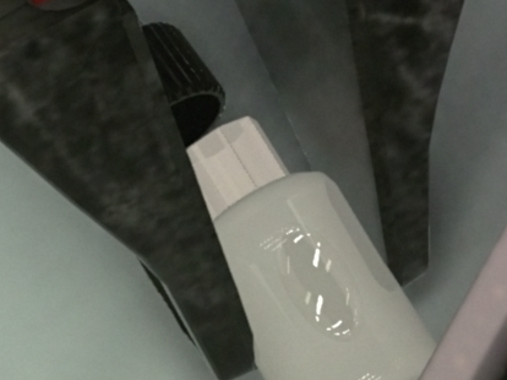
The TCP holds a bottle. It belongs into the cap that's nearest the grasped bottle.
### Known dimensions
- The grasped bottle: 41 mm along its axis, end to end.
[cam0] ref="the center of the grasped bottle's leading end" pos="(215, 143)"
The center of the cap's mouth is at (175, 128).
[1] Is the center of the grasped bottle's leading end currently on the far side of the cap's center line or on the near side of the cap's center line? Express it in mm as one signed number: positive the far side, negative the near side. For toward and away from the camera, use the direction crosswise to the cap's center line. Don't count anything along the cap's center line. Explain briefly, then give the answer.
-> Leading end at (215, 143), cap at (175, 128)
Gap along the axis ≈ 8.4 mm
Pushed straight in, it lands at (181, 94)
Its miss has a component of 25.0 px to the near side
Scale that way ≈ 3.17 px/mm
Offset = 25.0 / 3.17 = 7.9 mm
Final answer: -7.9

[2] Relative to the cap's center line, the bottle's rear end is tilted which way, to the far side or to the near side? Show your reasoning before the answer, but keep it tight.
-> Leading end at (215, 143)
30 mm back along its center line: (336, 338)
If it were straight, that would be at (340, 322)
The difference has a component of 13.0 px to the far side
At about 2.83 px/mm, that's 13.0 / 2.83 = 4.6 mm
Its rear end leans asin(4.6 / 30) = 9° that way, so its leading end points to the near side
Final answer: Far side

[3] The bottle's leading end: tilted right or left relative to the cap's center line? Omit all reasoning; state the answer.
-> Right

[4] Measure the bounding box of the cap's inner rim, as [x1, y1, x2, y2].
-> [130, 94, 219, 162]

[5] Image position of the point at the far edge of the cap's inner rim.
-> (187, 146)

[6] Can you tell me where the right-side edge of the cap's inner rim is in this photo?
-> (219, 98)

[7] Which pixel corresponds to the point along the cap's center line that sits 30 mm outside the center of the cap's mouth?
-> (297, 304)

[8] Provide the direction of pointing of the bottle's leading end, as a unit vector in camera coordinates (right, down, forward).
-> [-0.49, -0.82, 0.28]

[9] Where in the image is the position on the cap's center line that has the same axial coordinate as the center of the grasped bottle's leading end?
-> (209, 177)
